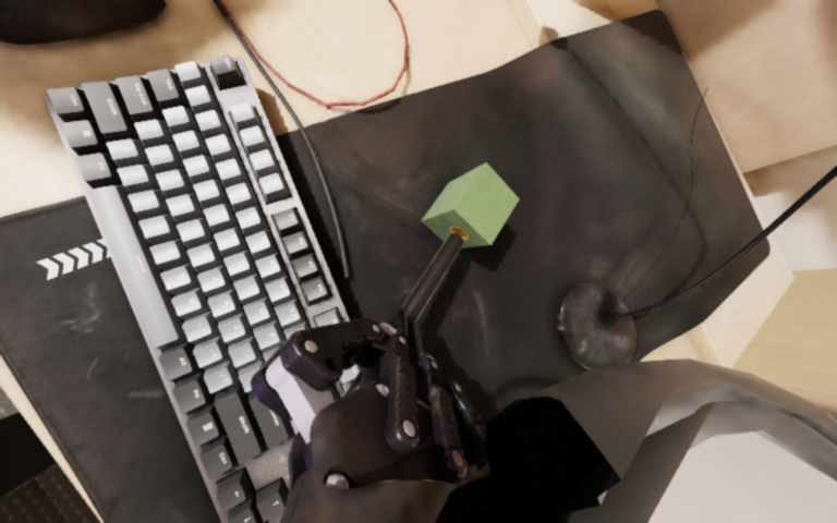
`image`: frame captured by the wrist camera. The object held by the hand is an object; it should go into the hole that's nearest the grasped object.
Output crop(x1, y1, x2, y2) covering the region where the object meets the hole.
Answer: crop(400, 180, 510, 290)
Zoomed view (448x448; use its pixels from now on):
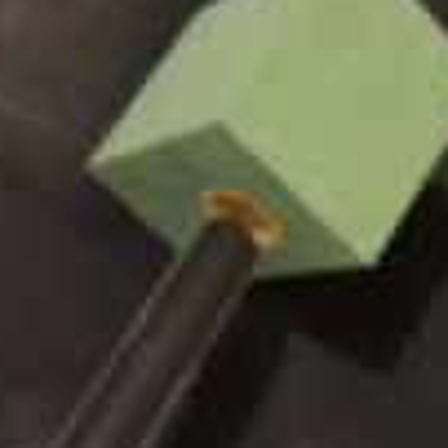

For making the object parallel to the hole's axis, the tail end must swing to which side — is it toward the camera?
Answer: no

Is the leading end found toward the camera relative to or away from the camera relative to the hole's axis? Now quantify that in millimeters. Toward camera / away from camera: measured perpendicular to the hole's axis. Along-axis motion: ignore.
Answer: Can't tell exactly from this view: somewhere between 10.0 mm toward and 0.0 mm. A closer look or another angle would help.
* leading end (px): (232, 237)
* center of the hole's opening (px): (242, 218)
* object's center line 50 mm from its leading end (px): (116, 421)
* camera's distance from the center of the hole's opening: 24.8 cm
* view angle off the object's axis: 57°
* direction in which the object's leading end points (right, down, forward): [0.51, -0.75, 0.41]
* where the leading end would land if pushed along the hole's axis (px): (248, 213)
